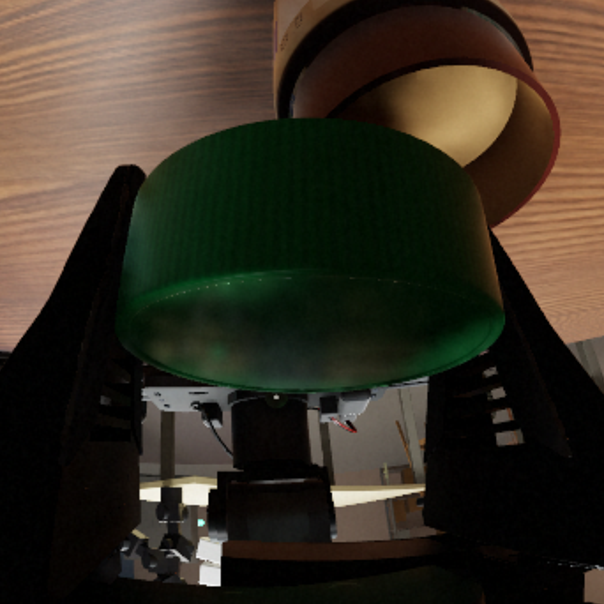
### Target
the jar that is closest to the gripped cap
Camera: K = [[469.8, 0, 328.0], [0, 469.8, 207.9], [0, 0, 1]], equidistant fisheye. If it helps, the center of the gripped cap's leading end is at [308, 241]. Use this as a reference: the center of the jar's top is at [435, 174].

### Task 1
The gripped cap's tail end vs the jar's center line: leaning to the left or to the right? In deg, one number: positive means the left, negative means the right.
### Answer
5
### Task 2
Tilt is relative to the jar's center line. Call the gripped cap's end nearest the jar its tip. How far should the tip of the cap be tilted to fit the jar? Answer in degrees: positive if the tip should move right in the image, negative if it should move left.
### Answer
-5°
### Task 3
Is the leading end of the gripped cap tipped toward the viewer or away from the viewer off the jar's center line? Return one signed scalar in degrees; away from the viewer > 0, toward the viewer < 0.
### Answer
-5
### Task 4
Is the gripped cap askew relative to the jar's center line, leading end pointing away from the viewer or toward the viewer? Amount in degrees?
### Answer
toward, 5°
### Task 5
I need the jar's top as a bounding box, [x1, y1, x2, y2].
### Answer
[299, 57, 560, 252]
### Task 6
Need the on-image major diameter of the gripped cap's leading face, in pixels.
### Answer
347 px
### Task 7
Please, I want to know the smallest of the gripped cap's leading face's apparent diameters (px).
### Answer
189 px
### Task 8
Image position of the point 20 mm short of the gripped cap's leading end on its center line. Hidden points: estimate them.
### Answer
[309, 339]
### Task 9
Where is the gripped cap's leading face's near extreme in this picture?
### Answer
[248, 122]
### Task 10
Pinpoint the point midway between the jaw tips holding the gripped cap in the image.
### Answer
[305, 201]
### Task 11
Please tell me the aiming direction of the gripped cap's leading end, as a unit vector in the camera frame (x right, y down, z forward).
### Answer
[-0.04, -0.83, 0.56]
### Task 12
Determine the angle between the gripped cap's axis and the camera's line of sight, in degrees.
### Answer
60°
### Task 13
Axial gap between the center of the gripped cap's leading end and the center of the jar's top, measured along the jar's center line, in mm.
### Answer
12 mm
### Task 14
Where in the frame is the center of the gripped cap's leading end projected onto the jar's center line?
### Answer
[451, 219]
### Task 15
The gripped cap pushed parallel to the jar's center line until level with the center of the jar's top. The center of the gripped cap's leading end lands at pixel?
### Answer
[303, 194]
